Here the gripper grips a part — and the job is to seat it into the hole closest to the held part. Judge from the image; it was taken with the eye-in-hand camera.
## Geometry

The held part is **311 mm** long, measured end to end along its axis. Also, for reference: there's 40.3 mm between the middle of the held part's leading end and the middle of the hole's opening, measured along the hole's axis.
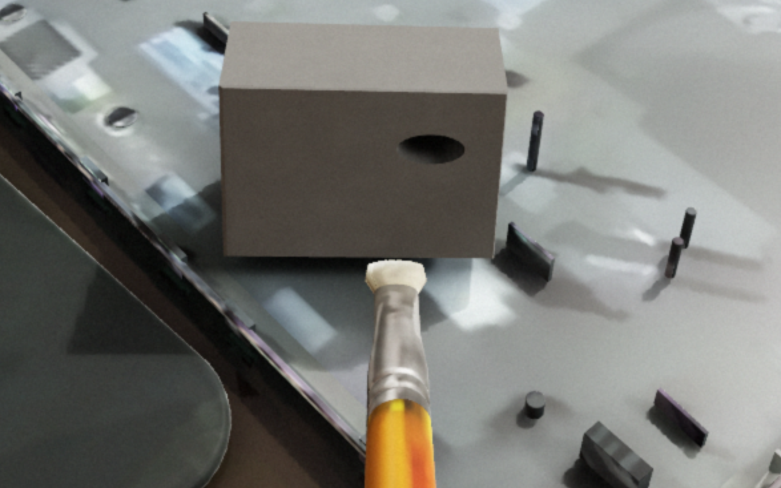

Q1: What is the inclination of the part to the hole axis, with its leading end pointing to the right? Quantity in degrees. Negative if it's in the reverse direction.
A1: 0

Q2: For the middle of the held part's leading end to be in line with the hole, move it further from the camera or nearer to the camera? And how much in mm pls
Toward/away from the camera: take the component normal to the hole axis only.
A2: further, 5.1 mm

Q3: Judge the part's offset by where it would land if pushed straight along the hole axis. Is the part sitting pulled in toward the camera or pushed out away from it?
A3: Pulled in toward the camera, 5.1 mm.

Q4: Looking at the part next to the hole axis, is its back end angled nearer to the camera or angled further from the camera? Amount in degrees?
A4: nearer, 8 deg

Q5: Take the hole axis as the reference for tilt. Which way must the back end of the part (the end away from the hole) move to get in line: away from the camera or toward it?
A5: Away from the camera
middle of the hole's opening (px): [430, 149]
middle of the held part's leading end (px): [395, 261]
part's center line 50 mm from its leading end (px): [399, 453]
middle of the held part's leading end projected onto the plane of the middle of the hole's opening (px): [393, 128]
